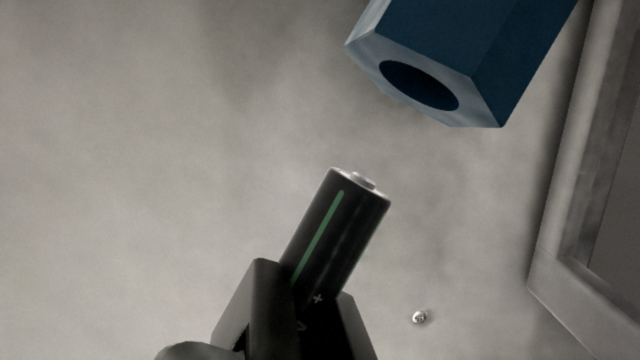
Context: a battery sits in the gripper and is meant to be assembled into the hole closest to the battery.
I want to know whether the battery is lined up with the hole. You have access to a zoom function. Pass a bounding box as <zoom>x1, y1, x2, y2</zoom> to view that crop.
<zoom>180, 0, 540, 360</zoom>
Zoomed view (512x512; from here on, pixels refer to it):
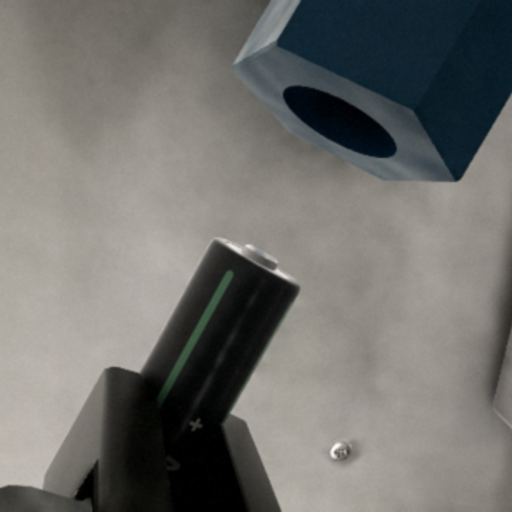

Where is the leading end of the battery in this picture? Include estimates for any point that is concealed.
[262, 252]

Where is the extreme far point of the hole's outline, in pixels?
[328, 139]

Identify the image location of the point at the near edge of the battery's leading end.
[260, 256]

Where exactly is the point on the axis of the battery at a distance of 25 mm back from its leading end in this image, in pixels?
[176, 402]

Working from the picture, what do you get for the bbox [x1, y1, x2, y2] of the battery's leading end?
[220, 228, 305, 276]

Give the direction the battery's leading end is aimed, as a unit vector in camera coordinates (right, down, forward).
[0.48, -0.87, -0.14]

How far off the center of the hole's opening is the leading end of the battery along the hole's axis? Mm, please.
21.3 mm

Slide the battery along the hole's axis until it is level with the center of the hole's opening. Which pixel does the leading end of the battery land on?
[341, 120]

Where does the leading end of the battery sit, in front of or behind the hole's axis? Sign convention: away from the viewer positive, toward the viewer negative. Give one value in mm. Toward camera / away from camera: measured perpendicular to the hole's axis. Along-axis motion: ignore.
-1.6

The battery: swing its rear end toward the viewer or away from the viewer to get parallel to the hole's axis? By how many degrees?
Toward, 9°

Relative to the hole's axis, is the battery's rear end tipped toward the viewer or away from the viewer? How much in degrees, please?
Away, 9°
